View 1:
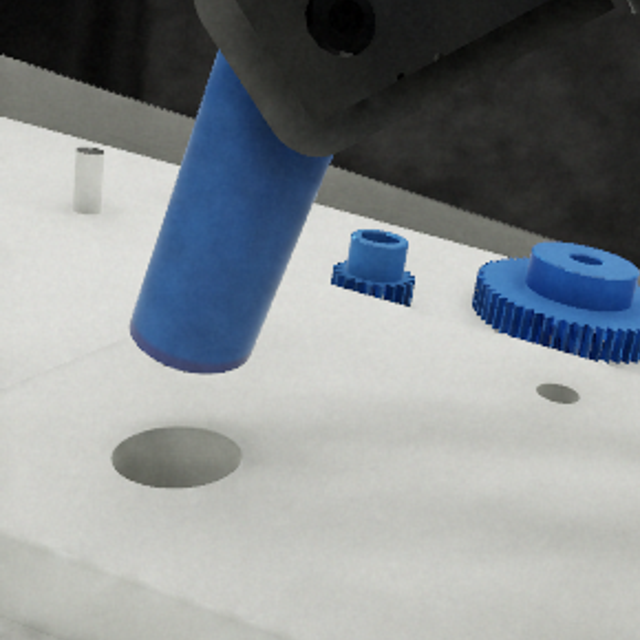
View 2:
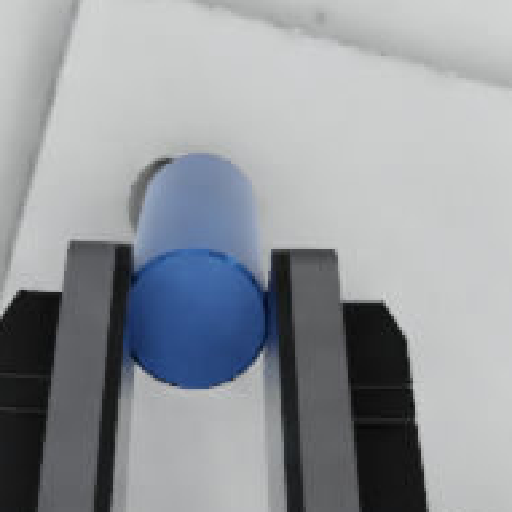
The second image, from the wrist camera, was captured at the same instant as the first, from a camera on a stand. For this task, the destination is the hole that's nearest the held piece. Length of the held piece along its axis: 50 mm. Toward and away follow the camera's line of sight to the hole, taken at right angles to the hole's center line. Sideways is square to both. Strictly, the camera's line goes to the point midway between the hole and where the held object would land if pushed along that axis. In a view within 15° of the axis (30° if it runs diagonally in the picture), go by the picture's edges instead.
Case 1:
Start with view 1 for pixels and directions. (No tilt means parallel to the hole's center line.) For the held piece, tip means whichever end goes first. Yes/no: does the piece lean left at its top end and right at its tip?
no
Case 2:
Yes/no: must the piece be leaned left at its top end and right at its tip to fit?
yes
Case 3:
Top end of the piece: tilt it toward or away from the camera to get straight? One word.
away
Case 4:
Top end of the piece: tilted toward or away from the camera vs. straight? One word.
toward
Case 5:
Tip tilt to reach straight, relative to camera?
13° toward the camera.
